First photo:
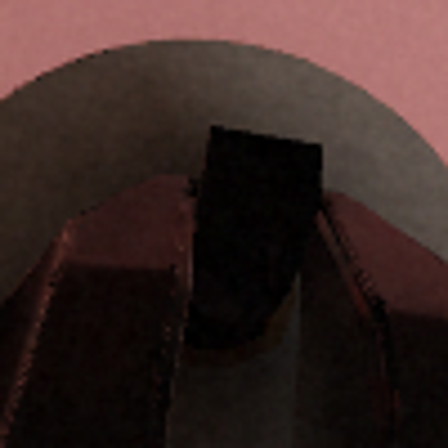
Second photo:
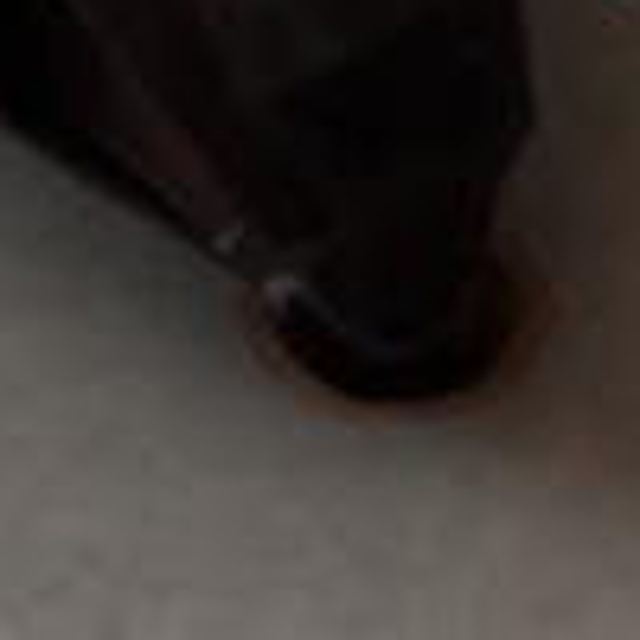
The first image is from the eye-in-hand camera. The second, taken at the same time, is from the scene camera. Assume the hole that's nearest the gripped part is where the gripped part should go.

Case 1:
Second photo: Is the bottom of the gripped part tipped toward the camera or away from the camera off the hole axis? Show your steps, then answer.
If it were straight, the gripped part would be seen about 43° from end-on
It's seen about 35° from end-on
Its rear end leans 43 - 35 = 8° toward the camera, so its bottom points away from the camera
Final answer: Away
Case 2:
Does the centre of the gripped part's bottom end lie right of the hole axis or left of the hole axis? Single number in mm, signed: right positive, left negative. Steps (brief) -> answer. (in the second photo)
Bottom at x=368, y=277, hole at x=396, y=308
Gap along the axis ≈ 3.3 mm
Pushed straight in, it lands at x=368, y=318
Its miss has a component of 27.9 px left
Scale that way ≈ 18.24 px/mm
Offset = 27.9 / 18.24 = 1.5 mm
Final answer: -1.5
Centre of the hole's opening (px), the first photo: x=212, y=281
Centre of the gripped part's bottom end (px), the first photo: x=233, y=273
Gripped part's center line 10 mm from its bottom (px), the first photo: x=251, y=208
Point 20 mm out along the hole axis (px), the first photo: x=240, y=183
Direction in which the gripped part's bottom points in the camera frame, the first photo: [-0.21, 0.74, 0.64]
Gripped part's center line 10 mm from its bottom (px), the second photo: x=385, y=169
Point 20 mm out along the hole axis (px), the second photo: x=396, y=40
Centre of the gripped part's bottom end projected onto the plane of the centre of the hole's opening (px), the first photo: x=229, y=286
